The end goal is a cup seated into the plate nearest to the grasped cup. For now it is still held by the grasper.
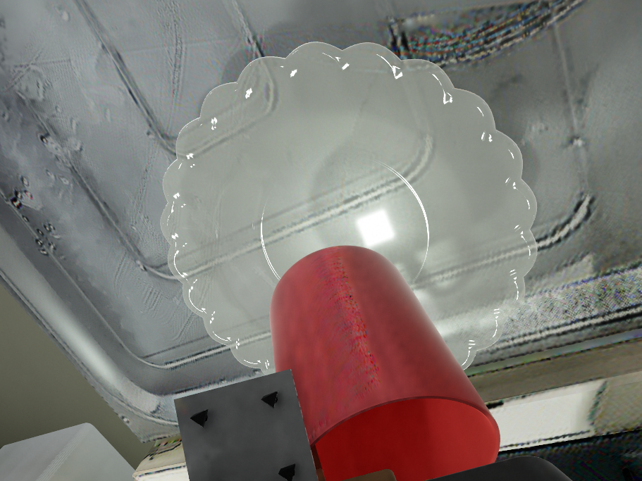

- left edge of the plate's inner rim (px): (173, 203)
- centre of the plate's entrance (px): (335, 260)
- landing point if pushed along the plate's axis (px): (347, 276)
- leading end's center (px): (338, 305)
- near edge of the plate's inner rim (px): (399, 71)
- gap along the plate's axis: 34.3 mm
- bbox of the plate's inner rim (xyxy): [174, 62, 520, 391]
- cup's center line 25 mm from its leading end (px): (348, 333)
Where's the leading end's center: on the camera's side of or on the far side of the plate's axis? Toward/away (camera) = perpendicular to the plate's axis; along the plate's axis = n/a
far side
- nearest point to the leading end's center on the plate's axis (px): (324, 288)
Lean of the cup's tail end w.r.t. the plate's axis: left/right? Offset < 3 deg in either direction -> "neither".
right
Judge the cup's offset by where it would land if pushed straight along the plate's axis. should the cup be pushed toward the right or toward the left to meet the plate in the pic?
toward the left
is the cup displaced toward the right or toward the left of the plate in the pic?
toward the right
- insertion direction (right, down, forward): [0.20, -0.55, 0.81]
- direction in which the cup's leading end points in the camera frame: [-0.17, -0.60, 0.78]
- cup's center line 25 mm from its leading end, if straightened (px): (329, 330)
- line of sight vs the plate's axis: 26.9 deg
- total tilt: 21.7 deg
